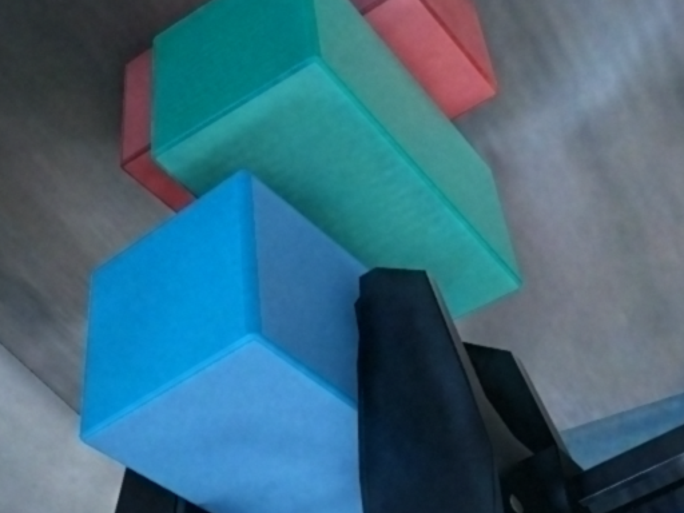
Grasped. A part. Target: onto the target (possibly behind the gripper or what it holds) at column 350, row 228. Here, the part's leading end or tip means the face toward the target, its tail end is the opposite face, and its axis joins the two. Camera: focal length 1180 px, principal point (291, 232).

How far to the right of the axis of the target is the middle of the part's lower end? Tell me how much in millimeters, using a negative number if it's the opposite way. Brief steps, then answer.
Leading end at (309, 326), target at (350, 228)
Gap along the axis ≈ 16.5 mm
Pushed straight on, it lands at (302, 244)
Its miss has a component of 49.3 px to the left
Scale that way ≈ 6.52 px/mm
Offset = 49.3 / 6.52 = 7.6 mm
Final answer: -7.6
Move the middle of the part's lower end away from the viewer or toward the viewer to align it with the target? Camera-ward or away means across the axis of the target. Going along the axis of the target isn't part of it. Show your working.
Leading end at (309, 326), target at (350, 228)
Gap along the axis ≈ 16.5 mm
Pushed straight on, it lands at (302, 244)
Its miss has a component of 11.2 px away from the viewer
Scale that way ≈ 4.51 px/mm
Offset = 11.2 / 4.51 = 2.5 mm
Final answer: Toward
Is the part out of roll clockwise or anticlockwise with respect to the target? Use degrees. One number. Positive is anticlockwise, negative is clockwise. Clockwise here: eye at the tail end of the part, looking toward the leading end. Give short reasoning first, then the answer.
Across its leading end, its midline runs from (237, 369) to (387, 280)
Matched to the target, that would run from (232, 366) to (392, 285)
So it's rolled about 5° anticlockwise
Final answer: 5
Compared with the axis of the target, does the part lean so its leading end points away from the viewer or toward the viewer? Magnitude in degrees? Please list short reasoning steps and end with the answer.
Leading end at (309, 326)
20 mm back along its center line: (320, 441)
If it were straight, that would be at (320, 442)
The difference has a component of 1.0 px toward the viewer
At about 4.29 px/mm, that's 1.0 / 4.29 = 0.2 mm
Its tail end leans asin(0.2 / 20) = 1° that way, so its leading end points away from the viewer
Final answer: Away, 1°
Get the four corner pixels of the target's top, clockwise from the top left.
(144, 157), (317, 52), (528, 289), (374, 362)
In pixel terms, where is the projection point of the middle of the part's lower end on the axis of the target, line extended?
(361, 310)
